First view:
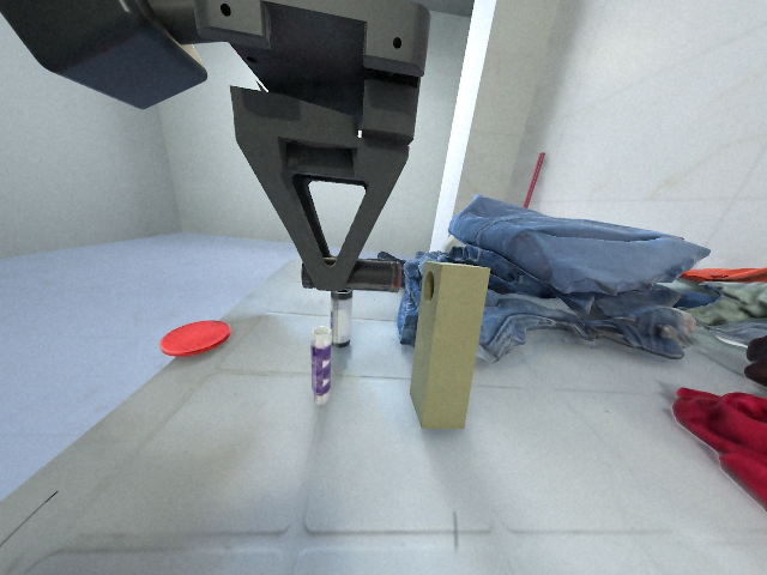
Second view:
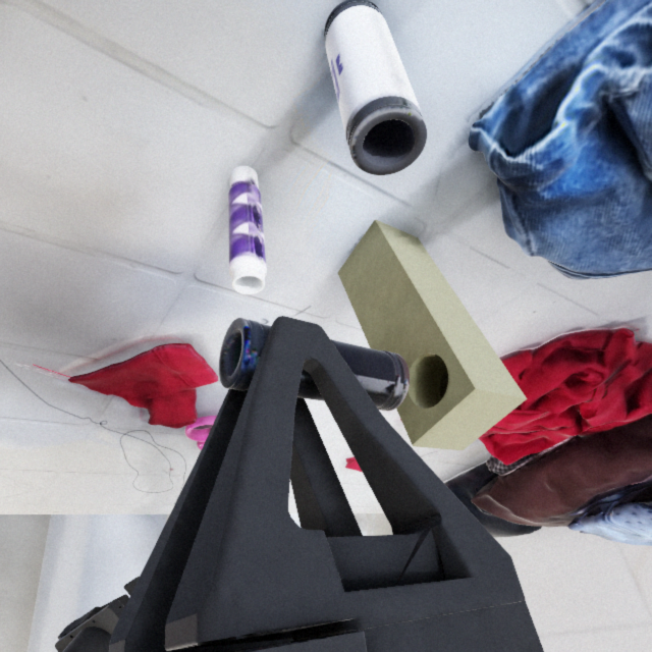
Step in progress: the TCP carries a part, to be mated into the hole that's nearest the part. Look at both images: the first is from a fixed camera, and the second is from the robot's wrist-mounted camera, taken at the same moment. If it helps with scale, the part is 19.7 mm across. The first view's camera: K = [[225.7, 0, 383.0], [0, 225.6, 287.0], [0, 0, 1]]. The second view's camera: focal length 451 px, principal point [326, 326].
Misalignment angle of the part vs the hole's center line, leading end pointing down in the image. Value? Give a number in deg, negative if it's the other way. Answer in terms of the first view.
-1
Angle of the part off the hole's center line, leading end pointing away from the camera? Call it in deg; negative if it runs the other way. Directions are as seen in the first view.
1
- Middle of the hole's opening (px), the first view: [428, 287]
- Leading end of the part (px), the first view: [398, 277]
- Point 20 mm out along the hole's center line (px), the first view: [398, 284]
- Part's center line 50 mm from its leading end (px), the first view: [317, 272]
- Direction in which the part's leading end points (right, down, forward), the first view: [0.99, 0.05, 0.13]
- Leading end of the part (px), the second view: [390, 381]
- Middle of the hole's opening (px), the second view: [426, 380]
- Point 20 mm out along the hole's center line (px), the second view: [386, 372]
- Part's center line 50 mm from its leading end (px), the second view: [255, 356]
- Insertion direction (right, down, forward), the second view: [0.82, 0.20, 0.53]
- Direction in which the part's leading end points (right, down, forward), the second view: [0.83, 0.20, 0.51]
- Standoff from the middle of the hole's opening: 21 mm
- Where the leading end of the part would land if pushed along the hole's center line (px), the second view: [432, 389]
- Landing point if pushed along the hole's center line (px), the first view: [429, 280]
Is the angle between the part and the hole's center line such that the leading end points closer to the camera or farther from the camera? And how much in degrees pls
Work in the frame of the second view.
Closer, 1 degree
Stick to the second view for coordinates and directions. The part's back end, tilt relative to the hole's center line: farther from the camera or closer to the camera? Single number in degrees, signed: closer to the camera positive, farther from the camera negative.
-1
